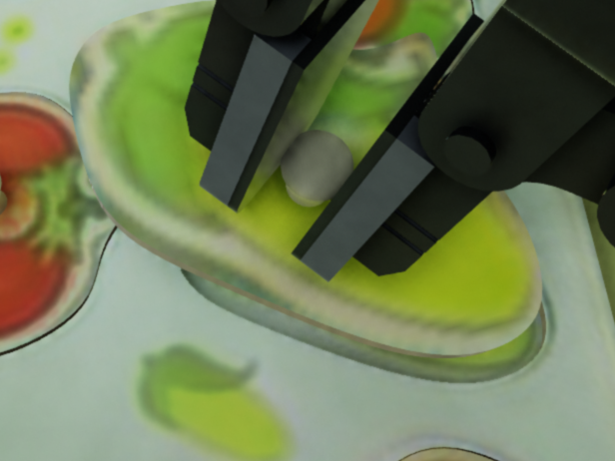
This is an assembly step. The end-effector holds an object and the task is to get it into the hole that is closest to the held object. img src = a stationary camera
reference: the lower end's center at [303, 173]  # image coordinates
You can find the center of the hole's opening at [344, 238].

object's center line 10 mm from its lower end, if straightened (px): [300, 142]
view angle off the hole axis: 24°

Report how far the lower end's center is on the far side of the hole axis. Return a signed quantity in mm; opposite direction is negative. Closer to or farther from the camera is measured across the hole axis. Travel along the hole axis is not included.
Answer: -4

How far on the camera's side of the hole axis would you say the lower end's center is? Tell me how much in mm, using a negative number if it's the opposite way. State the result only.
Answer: 4
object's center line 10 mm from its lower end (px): [312, 151]
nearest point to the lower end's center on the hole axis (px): [345, 149]

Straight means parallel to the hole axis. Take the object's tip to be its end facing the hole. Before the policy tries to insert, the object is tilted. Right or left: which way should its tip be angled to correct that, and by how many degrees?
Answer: Right, 10 degrees

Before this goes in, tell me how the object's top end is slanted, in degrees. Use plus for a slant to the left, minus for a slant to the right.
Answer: -10°
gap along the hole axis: 36 mm
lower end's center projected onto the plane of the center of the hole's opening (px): [310, 257]

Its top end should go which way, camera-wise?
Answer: Away from the camera.

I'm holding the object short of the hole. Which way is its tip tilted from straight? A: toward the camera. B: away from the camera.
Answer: B
